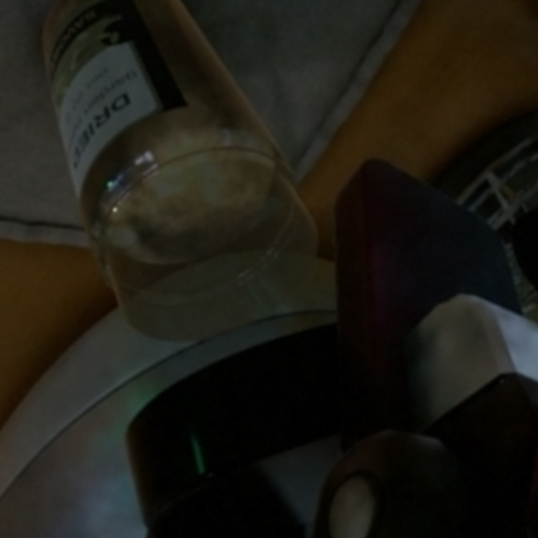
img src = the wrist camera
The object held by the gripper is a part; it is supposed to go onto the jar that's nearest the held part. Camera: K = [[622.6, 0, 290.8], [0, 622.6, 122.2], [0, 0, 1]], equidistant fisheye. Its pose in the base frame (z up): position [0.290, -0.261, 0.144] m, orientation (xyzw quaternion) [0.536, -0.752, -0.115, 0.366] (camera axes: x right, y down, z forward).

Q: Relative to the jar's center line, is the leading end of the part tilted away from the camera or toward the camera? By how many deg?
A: 2° toward
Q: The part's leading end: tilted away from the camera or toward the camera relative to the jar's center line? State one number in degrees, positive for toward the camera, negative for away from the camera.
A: 2
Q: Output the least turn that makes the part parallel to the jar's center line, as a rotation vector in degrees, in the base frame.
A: [8, 2, 0]
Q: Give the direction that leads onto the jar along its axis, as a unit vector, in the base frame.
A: [0.00, 0.00, -1.00]
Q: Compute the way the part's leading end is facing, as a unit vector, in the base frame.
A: [0.04, -0.14, -0.99]
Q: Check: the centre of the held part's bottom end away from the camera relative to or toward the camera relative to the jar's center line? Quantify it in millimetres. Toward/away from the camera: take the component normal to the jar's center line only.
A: 10.3 mm toward
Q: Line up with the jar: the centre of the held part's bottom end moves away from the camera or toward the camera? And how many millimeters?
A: 10.3 mm away
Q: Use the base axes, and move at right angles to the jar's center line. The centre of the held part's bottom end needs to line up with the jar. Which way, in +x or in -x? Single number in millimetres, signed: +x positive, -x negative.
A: -10.3
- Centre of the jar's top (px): [222, 276]
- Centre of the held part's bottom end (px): [297, 409]
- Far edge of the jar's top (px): [248, 326]
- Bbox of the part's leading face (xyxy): [124, 312, 457, 472]
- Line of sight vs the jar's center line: 54°
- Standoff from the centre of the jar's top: 31.2 mm
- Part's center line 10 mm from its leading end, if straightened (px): [334, 475]
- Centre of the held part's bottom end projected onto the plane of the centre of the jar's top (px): [209, 239]
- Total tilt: 9°
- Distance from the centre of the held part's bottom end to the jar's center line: 10.4 mm
